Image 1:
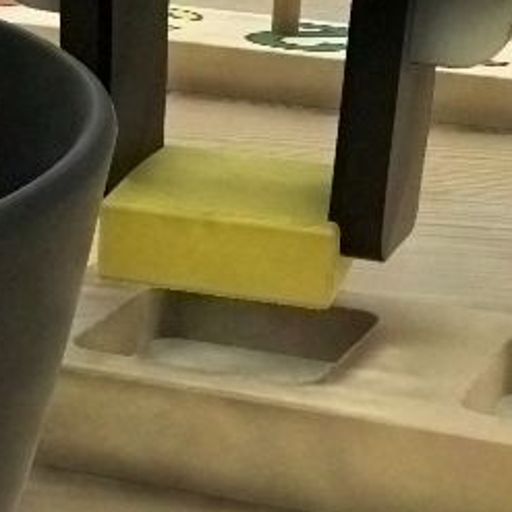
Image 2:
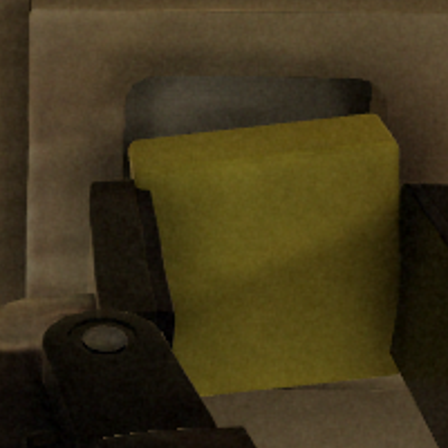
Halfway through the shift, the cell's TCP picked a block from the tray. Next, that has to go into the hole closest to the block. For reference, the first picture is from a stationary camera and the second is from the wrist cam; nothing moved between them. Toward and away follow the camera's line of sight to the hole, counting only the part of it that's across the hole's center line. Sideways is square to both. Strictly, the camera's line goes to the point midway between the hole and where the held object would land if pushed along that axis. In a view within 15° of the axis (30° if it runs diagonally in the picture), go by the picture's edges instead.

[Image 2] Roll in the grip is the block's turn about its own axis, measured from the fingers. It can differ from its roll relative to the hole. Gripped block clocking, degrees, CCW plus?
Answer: +7°
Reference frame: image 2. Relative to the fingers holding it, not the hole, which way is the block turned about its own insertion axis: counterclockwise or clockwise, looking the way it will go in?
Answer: Counterclockwise
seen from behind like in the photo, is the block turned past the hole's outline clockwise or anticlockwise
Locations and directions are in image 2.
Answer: anticlockwise
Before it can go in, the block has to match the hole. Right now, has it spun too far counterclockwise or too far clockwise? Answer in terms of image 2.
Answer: counterclockwise
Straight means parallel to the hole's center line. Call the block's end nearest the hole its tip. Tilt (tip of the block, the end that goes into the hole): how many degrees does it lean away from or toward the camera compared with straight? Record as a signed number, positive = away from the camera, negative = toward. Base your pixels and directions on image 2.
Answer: -3°
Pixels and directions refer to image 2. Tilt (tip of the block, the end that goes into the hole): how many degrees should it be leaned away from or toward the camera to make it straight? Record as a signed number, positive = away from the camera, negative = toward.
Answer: 3°
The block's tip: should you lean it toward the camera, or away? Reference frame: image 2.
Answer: away
